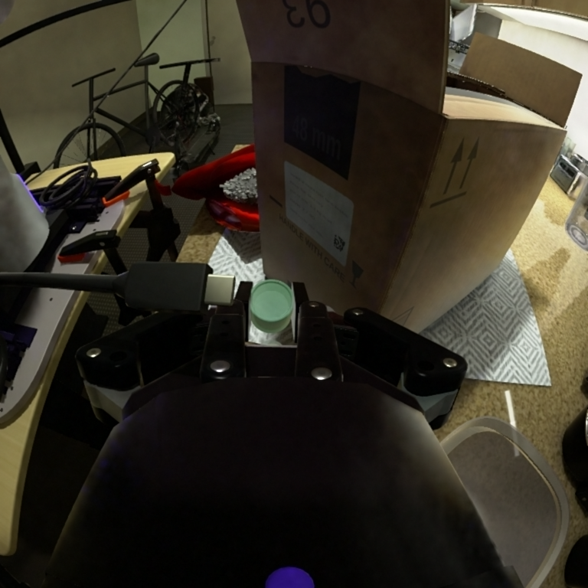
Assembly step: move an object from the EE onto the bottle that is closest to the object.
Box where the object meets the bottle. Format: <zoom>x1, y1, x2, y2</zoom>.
<zoom>220, 270, 350, 400</zoom>
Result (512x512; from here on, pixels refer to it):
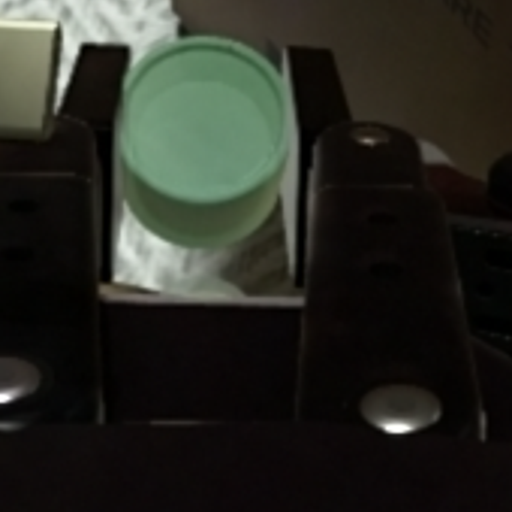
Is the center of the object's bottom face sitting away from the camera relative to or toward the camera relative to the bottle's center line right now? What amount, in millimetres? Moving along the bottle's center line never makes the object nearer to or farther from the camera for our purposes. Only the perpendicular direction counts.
away, 8.3 mm
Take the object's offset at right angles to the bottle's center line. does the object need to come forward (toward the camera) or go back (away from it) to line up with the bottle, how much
forward, 8.3 mm
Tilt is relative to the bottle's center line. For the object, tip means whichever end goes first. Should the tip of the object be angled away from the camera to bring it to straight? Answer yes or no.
no
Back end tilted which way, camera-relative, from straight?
Toward the camera.
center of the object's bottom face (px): [200, 172]
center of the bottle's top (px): [200, 324]
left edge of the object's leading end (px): [119, 176]
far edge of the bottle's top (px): [197, 275]
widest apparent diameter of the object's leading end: 162 px
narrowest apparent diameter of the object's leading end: 151 px
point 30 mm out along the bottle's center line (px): [194, 238]
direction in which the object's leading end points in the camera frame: [-0.10, 0.43, 0.90]
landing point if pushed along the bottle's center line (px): [206, 281]
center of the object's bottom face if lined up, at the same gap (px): [192, 221]
